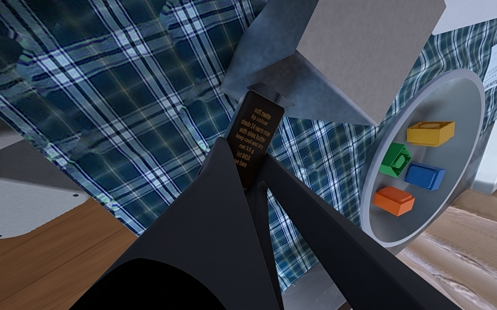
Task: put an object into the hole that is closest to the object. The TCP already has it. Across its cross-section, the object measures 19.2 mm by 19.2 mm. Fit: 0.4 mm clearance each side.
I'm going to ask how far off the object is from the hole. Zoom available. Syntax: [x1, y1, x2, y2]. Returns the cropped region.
[200, 50, 330, 180]
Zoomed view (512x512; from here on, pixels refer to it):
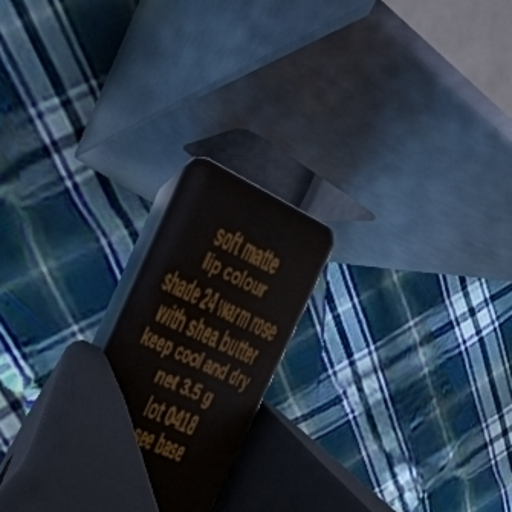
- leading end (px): (247, 201)
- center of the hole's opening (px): (274, 181)
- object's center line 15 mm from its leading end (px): (196, 315)
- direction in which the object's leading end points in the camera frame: [0.42, -0.91, -0.09]
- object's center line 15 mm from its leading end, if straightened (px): (195, 315)
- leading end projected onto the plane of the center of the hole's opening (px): (260, 173)

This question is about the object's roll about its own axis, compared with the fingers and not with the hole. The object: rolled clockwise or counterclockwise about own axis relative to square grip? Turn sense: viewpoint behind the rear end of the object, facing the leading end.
counterclockwise

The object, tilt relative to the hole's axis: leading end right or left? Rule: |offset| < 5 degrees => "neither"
neither

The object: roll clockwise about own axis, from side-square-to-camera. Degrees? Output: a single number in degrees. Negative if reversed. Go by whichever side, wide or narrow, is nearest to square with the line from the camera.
13

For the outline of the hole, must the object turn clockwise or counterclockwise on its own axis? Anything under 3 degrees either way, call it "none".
clockwise

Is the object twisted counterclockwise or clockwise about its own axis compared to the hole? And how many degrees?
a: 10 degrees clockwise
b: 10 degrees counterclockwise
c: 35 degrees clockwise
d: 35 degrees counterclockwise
b

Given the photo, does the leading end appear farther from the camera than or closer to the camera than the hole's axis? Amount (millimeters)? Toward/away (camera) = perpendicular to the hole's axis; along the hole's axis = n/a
0.4 mm closer

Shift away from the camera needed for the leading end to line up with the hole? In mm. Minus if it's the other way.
0.4
